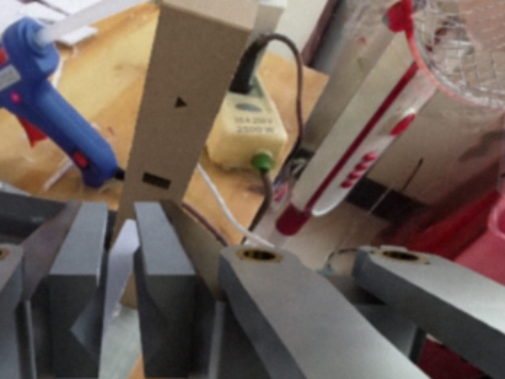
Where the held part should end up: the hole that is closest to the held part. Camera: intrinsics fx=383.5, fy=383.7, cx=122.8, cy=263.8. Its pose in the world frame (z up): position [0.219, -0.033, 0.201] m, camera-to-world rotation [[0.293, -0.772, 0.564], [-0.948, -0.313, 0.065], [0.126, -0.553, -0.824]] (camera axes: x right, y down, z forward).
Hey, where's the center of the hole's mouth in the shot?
[156, 181]
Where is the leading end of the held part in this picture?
[138, 224]
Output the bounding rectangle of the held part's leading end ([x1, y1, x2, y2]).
[126, 218, 149, 230]
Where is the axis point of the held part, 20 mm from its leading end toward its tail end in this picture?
[120, 262]
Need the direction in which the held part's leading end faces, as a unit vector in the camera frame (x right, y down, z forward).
[0.30, -0.68, 0.66]
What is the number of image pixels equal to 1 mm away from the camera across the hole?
2.0
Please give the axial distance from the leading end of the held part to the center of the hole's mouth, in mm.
19.1
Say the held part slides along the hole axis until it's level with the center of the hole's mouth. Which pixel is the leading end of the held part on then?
[151, 188]
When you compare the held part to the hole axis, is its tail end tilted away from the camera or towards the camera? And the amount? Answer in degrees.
7 degrees towards
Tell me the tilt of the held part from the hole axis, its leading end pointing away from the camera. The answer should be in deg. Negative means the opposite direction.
7
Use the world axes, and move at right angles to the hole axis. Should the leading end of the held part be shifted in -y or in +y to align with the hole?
-y
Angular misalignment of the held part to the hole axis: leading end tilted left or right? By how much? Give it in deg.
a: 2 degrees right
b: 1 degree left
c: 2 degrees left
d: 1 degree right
a
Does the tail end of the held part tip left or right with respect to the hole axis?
left
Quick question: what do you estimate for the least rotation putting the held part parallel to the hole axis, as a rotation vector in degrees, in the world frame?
[0, -8, 2]
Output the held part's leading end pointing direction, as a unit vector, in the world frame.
[0.99, -0.03, -0.13]
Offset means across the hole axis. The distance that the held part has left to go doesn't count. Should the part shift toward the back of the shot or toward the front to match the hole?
Toward the front
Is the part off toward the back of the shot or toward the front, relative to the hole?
Toward the back
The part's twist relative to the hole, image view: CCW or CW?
CCW
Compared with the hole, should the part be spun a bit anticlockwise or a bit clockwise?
clockwise
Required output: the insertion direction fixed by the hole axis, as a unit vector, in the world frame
[1.00, 0.00, 0.00]
